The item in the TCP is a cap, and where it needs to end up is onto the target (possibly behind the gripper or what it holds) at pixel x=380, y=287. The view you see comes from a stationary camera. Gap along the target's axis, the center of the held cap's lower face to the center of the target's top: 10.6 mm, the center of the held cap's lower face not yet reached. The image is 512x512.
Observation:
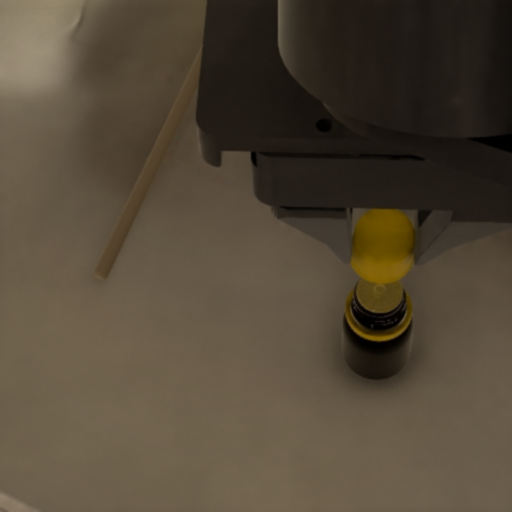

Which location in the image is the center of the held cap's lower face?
[381, 251]

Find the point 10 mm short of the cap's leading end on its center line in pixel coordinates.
[383, 243]

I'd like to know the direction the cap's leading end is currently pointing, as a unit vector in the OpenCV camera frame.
[0.05, 0.28, 0.96]

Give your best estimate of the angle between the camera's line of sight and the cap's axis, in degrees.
16

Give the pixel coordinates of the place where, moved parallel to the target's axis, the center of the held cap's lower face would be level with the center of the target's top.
[380, 267]

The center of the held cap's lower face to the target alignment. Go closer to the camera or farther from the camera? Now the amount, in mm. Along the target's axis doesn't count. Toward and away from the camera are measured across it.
7.4 mm closer

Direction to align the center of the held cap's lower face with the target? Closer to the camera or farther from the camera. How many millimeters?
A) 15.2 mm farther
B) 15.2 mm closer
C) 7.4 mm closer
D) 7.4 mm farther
C

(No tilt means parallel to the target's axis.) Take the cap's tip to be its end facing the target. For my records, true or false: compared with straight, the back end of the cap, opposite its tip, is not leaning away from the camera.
True

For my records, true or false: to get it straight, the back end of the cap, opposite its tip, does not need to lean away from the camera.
False

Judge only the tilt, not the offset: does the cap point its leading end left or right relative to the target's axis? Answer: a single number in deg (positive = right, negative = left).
-2

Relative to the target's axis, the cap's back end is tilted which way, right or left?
Right
